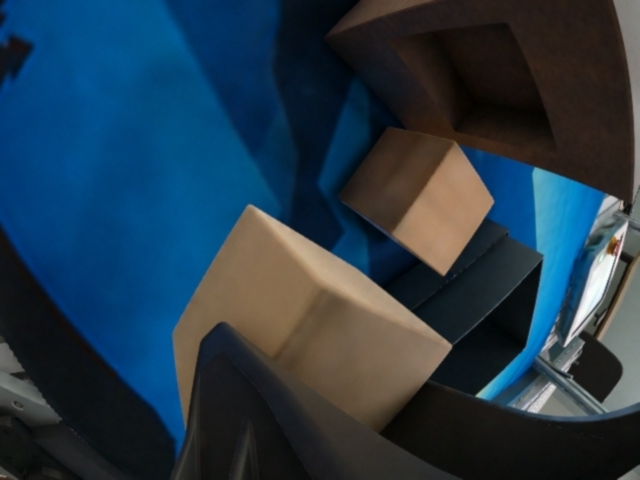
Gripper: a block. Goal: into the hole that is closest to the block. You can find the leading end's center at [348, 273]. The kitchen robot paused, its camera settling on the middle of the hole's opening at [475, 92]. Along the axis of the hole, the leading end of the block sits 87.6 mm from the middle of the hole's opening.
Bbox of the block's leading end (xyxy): [248, 202, 454, 346]
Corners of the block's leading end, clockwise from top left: [248, 202], [357, 268], [454, 346], [326, 284]
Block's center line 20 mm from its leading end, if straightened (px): [310, 320]
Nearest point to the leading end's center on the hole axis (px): [347, 264]
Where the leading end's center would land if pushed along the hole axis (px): [493, 76]
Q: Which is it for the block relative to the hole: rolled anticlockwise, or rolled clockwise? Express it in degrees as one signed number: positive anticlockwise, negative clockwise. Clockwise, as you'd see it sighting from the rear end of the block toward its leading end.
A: -1
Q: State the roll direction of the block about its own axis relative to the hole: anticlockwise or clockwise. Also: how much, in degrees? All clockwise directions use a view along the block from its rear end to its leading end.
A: Clockwise, 1 degree
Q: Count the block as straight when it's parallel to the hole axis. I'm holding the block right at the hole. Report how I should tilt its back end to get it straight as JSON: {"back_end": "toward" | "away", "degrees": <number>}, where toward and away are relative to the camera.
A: {"back_end": "away", "degrees": 2}
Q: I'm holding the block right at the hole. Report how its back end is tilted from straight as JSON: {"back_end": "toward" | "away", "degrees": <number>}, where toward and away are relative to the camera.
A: {"back_end": "toward", "degrees": 2}
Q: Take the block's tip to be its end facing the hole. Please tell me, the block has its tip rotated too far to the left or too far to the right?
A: Too far to the left.
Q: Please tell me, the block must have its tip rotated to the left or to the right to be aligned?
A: To the right.
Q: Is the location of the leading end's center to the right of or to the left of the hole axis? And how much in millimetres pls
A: Right, 2 mm
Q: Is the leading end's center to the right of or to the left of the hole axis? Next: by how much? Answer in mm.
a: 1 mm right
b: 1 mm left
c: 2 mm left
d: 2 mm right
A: d
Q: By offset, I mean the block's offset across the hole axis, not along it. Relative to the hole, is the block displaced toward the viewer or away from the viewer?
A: Toward the viewer
